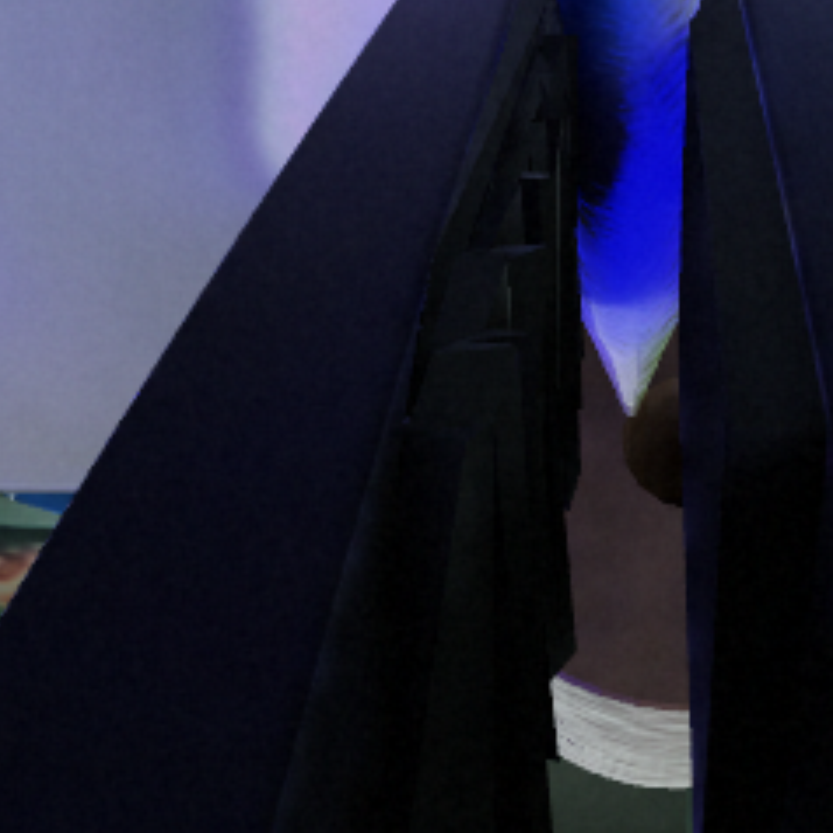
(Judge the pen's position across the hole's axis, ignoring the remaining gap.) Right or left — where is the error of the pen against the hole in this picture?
Left

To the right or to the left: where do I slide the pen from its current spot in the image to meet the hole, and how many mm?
To the right, 6 mm

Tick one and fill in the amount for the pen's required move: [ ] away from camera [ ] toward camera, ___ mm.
Toward camera, 2 mm
